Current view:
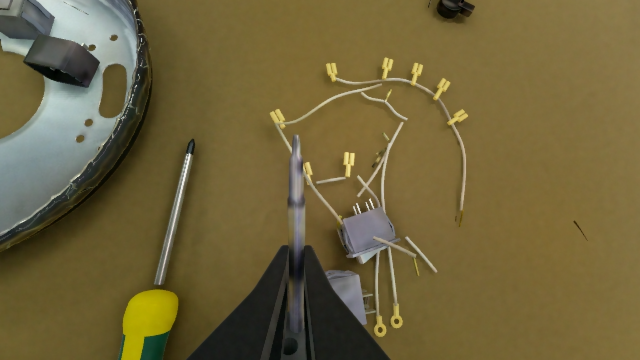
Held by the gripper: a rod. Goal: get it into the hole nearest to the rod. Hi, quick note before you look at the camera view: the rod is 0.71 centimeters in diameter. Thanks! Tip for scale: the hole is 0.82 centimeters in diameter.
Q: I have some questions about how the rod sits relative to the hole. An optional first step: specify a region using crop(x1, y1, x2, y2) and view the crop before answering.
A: crop(230, 240, 350, 360)
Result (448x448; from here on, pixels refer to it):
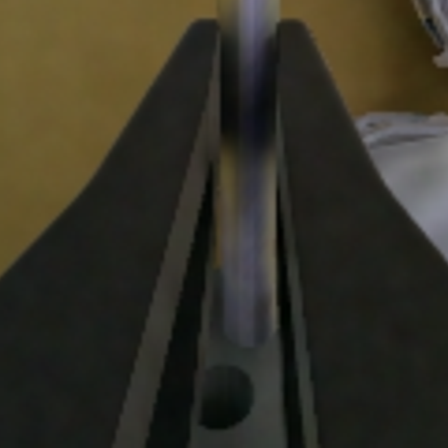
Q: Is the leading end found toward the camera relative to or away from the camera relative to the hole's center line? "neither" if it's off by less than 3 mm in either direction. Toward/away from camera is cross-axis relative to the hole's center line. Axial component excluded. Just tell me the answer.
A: Away
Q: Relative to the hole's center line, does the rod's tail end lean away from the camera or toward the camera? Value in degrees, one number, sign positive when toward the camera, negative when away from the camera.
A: -1
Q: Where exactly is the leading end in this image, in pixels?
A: (250, 327)
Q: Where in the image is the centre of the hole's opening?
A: (221, 396)
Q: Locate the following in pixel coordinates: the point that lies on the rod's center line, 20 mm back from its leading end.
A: (249, 208)
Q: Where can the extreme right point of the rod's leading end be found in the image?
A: (278, 325)
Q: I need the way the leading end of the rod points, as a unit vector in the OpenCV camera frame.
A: [-0.03, 0.94, 0.34]
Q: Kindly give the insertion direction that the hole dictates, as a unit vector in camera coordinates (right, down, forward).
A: [-0.04, 0.94, 0.34]
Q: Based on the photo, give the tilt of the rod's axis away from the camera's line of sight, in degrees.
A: 39
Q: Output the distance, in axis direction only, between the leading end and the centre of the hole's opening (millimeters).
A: 0
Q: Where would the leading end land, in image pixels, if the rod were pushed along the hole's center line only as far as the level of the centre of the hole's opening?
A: (250, 329)
